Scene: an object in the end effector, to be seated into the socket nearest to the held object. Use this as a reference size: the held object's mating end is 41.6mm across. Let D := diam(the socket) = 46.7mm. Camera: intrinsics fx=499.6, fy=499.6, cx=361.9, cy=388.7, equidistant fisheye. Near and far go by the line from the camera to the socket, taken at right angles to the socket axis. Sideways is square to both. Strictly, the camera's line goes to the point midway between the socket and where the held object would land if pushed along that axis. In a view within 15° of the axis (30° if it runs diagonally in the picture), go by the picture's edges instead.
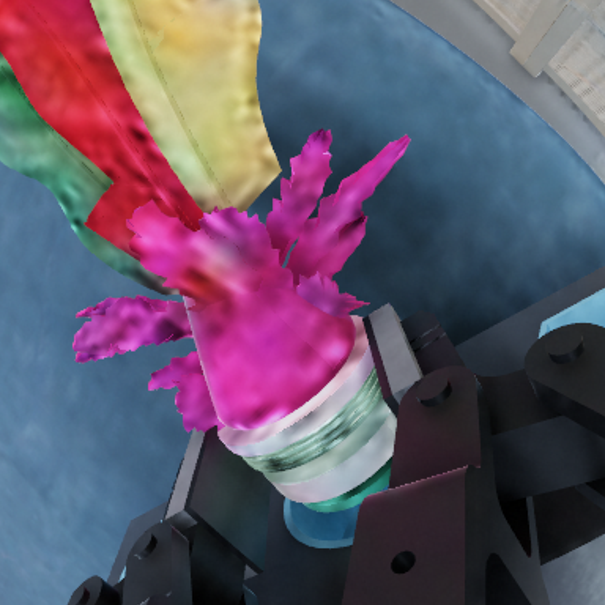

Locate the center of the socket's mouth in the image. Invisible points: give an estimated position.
(362, 467)
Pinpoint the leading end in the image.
(354, 456)
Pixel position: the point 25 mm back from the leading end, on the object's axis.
(296, 382)
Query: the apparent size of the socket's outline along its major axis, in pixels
177
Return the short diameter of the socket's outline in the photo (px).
101
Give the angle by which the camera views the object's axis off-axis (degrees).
56
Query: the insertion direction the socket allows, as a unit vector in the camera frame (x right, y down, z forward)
[0.51, 0.73, 0.46]
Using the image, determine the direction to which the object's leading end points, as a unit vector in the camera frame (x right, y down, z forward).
[0.51, 0.72, 0.47]
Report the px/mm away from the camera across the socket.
2.1
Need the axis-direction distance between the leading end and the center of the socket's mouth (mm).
7.6
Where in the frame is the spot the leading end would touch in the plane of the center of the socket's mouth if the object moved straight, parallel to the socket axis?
(370, 475)
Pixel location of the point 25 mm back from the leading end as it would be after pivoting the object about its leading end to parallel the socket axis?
(296, 381)
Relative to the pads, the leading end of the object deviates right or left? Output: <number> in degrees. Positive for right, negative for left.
0
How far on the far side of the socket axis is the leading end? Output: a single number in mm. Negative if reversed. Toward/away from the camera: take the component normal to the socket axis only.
-5.3
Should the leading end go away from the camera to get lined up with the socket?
yes
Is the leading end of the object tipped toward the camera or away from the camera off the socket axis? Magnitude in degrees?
1° away
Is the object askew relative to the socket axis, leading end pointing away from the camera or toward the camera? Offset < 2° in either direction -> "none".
none
